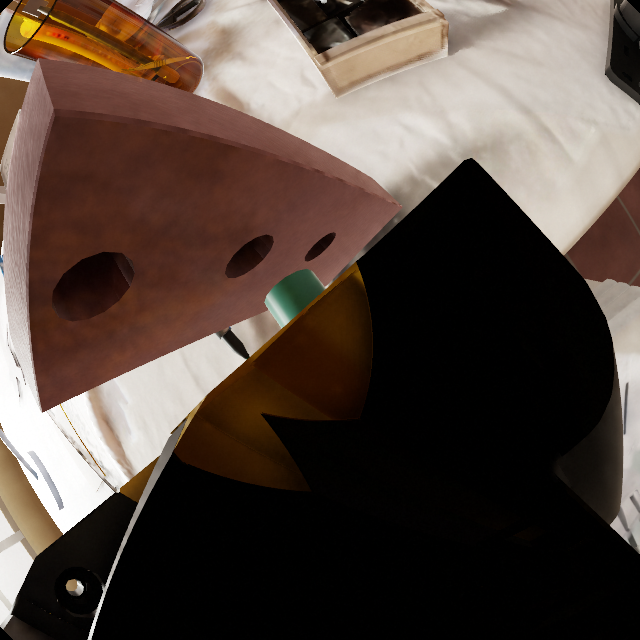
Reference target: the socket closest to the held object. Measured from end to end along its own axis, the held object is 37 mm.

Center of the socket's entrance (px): [250, 257]
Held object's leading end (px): [288, 288]
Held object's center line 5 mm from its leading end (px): [299, 302]
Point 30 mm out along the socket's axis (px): [320, 337]
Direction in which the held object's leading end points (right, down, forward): [-0.57, -0.78, 0.26]
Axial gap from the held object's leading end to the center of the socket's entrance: 14.9 mm
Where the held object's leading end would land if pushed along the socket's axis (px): [254, 248]
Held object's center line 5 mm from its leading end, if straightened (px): [301, 302]
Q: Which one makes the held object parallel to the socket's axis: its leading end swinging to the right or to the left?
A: Left
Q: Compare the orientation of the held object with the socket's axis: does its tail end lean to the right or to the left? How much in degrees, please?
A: 5° left
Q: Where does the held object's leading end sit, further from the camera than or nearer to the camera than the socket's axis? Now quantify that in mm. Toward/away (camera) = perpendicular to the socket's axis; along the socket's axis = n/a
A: 2.4 mm nearer
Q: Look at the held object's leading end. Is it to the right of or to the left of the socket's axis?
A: Right
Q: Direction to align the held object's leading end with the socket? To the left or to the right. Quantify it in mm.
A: 2.4 mm left
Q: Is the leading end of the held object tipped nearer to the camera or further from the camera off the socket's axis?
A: Further
